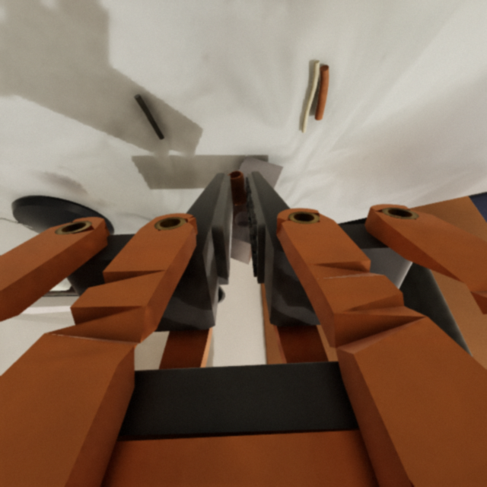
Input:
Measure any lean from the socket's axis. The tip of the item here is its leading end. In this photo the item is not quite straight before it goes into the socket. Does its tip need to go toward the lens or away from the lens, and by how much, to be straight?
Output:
Away from the lens, 13°

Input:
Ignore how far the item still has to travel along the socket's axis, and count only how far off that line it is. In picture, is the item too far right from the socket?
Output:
No

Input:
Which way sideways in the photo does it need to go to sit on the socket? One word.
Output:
right

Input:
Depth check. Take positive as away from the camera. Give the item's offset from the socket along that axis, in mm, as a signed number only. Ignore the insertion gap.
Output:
+9.1

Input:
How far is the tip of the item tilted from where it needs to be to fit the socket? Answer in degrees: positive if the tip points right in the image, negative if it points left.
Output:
+8°

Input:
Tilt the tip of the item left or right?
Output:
Left

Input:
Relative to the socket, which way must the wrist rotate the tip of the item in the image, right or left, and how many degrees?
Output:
Left, 8 degrees
